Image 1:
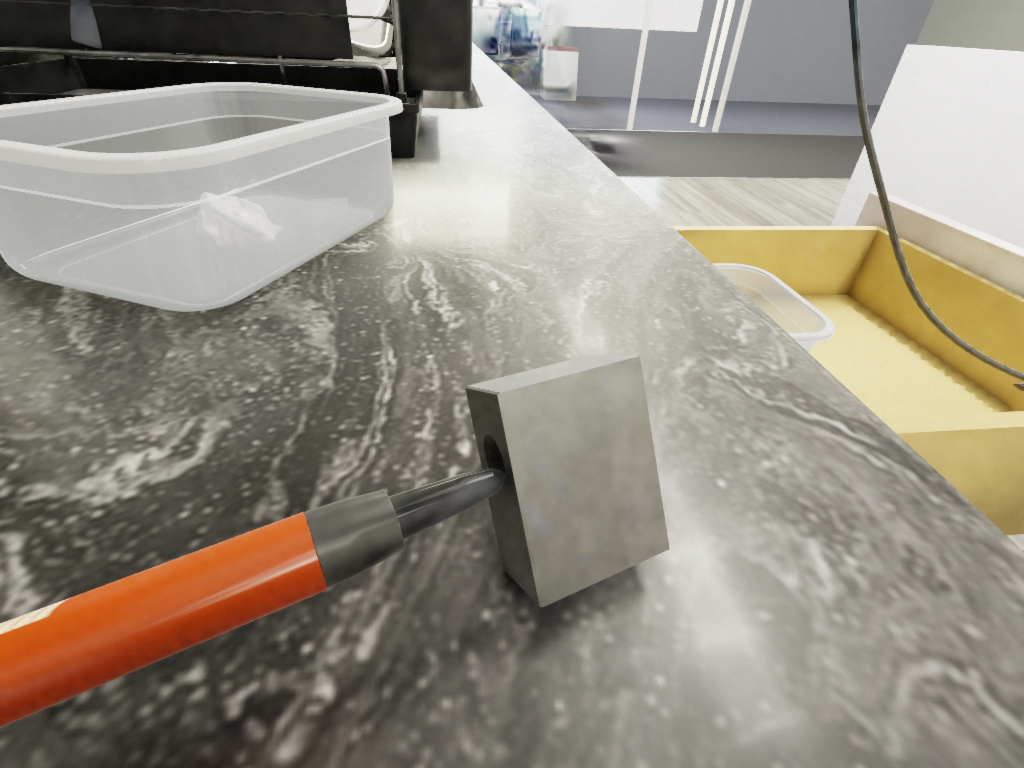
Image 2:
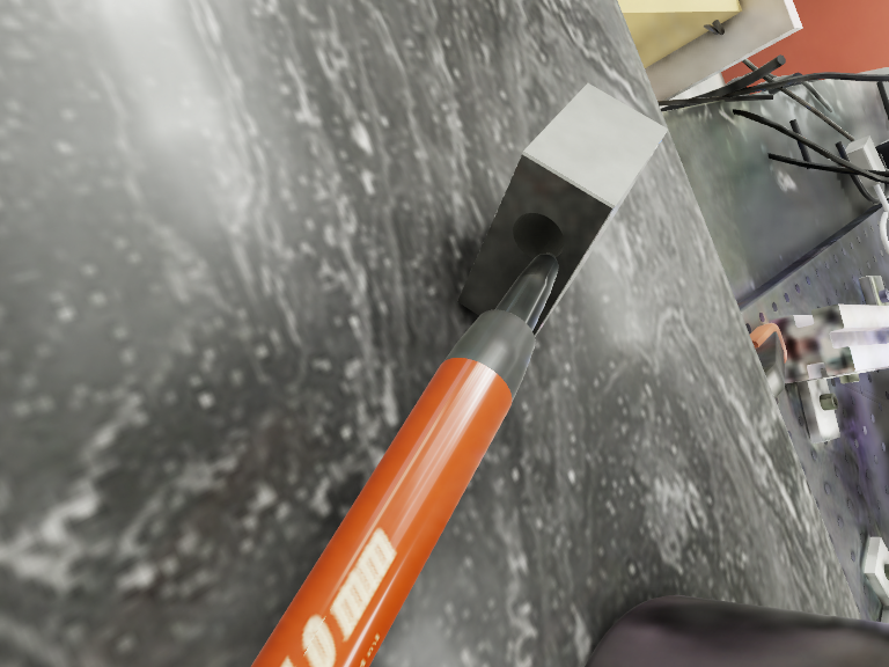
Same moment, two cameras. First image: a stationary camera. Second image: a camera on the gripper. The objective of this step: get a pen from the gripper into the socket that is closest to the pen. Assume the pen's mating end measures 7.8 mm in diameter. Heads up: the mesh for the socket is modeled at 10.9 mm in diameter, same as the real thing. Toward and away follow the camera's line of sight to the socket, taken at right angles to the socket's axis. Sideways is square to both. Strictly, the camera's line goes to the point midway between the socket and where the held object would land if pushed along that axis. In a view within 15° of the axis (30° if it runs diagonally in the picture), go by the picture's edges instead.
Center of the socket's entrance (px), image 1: [494, 459]
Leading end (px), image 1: [503, 475]
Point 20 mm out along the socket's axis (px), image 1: [399, 489]
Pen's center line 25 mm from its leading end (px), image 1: [382, 523]
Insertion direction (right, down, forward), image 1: [0.90, -0.23, 0.38]
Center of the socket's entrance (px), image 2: [538, 237]
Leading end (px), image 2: [550, 256]
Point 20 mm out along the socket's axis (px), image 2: [492, 295]
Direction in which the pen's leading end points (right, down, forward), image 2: [0.44, -0.66, 0.61]
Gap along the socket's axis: 0.1 mm
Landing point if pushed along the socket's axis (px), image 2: [550, 256]
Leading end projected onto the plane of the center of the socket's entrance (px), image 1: [503, 475]

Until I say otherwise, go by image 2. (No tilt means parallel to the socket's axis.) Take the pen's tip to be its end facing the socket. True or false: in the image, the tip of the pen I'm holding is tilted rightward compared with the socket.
False

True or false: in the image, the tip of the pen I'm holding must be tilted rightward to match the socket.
True

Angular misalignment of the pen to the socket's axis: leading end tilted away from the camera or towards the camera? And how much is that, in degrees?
1° towards

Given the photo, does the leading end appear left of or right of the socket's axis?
Right

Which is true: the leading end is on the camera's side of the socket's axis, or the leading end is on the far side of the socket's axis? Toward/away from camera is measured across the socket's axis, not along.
Far side

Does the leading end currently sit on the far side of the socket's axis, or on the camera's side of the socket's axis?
Far side

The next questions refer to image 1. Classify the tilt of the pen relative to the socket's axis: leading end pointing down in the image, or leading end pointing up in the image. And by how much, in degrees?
3° up

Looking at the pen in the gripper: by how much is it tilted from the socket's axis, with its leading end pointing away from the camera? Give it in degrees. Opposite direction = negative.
3

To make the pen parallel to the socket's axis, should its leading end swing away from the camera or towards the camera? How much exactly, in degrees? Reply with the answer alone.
3° towards
